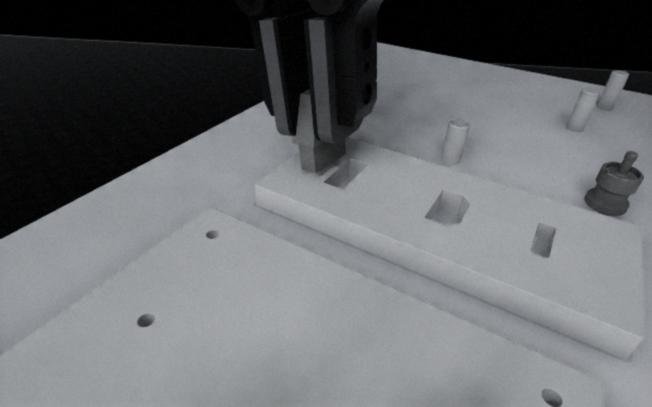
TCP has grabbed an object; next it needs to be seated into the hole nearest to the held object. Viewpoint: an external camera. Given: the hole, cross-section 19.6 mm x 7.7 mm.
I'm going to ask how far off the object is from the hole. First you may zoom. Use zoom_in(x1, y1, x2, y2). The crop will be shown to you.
zoom_in(260, 70, 390, 200)
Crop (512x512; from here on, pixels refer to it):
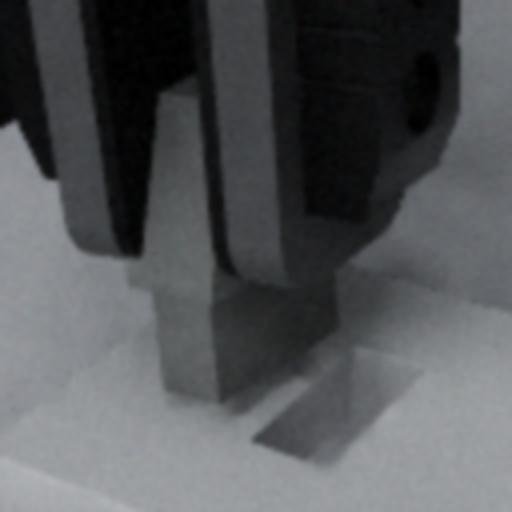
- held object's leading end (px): (253, 358)
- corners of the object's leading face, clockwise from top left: (162, 389), (284, 315), (339, 328), (218, 406)
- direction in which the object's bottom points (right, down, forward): [0.07, 0.85, 0.52]
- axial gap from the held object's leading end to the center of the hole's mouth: 1.6 mm
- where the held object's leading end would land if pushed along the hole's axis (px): (252, 373)

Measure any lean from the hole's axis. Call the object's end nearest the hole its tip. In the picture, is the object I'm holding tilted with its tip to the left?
No

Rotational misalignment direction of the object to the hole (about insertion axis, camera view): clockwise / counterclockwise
clockwise

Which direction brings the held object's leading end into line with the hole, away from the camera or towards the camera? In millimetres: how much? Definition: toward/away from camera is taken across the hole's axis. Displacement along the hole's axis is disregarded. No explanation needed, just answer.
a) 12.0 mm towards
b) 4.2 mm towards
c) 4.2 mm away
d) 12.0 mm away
b

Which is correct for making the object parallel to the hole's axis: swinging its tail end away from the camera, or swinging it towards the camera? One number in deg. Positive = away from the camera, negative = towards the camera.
-5

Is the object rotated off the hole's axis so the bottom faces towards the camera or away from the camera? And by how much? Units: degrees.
5 deg towards

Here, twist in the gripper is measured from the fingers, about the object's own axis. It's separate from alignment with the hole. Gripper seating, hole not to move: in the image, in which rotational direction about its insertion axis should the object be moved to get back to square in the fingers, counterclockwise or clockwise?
Counterclockwise
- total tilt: 8 deg
